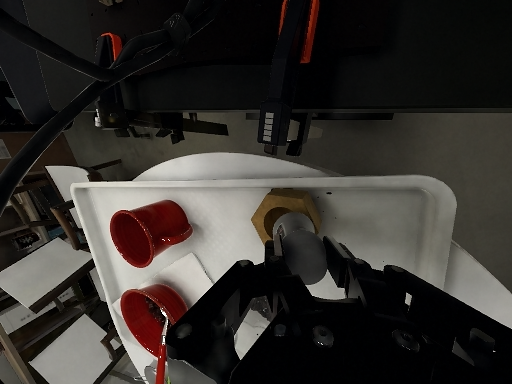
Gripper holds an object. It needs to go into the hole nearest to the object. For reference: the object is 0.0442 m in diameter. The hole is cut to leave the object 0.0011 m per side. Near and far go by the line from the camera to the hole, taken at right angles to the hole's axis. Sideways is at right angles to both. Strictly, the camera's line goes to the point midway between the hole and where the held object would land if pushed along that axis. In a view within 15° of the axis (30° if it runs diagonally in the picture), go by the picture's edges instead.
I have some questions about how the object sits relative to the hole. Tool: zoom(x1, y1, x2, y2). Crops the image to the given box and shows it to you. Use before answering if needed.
zoom(240, 160, 410, 330)
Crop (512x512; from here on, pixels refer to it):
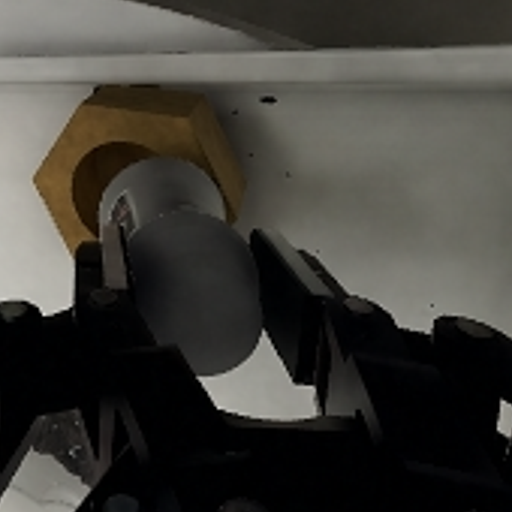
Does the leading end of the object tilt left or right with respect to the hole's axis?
Left
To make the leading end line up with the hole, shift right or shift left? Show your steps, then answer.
Leading end at (160, 216), hole at (126, 198)
Gap along the axis ≈ 12.3 mm
Pushed straight in, it lands at (168, 201)
Its miss has a component of 37.1 px right
Scale that way ≈ 2.7 px/mm
Offset = 37.1 / 2.7 = 13.7 mm
So: Left
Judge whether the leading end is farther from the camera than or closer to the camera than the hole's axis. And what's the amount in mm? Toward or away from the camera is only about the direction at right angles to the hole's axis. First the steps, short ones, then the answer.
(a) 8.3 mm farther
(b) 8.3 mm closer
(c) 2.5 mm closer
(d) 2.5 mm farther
Leading end at (160, 216), hole at (126, 198)
Gap along the axis ≈ 12.3 mm
Pushed straight in, it lands at (168, 201)
Its miss has a component of 19.1 px closer to the camera
Scale that way ≈ 2.3 px/mm
Offset = 19.1 / 2.3 = 8.3 mm
So: b
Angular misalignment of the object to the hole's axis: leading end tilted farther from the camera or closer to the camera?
Farther
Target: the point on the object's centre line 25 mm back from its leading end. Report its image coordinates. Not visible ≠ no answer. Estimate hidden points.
(172, 246)
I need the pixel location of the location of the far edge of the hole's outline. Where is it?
(101, 241)
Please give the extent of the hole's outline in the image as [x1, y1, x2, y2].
[71, 141, 187, 252]
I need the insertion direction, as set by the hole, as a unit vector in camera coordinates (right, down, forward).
[0.41, -0.26, 0.88]
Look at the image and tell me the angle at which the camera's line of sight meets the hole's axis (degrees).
30
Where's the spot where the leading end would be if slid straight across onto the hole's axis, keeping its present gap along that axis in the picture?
(117, 212)
